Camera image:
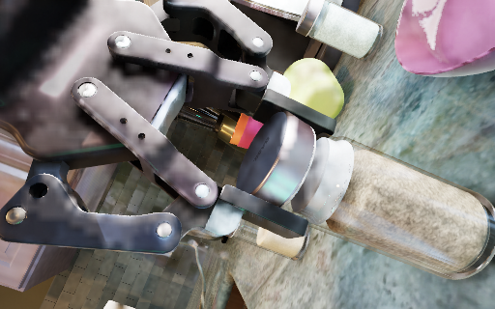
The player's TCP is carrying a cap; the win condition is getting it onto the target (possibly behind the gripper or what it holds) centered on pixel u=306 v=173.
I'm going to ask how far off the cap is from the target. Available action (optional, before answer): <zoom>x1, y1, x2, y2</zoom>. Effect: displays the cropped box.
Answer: <zoom>230, 110, 380, 260</zoom>
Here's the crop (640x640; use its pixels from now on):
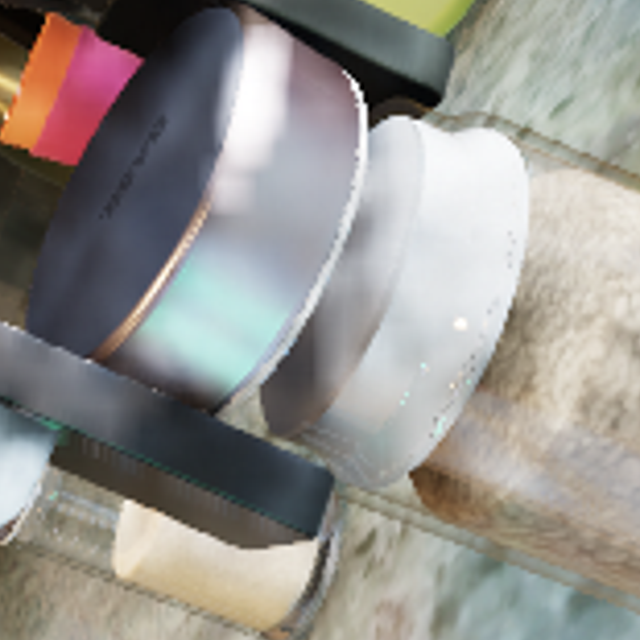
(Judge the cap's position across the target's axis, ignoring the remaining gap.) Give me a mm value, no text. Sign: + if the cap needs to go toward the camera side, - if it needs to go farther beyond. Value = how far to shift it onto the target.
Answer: 2.7
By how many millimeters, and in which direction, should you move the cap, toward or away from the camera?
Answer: 2.7 mm toward the camera
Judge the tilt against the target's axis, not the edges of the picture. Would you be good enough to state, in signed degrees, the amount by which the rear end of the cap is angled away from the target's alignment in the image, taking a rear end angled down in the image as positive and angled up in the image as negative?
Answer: -4.9°
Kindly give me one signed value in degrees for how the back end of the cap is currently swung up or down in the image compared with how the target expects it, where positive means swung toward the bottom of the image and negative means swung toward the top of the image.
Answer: -4.9°
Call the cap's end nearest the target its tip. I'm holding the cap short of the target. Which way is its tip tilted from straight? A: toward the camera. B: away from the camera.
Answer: B
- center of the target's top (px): (326, 270)
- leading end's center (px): (236, 250)
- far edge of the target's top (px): (279, 252)
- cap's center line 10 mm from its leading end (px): (158, 210)
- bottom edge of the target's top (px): (254, 445)
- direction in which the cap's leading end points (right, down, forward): [0.85, 0.44, 0.28]
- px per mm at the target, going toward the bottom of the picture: 9.4
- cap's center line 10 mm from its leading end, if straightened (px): (151, 215)
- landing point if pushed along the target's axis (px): (313, 281)
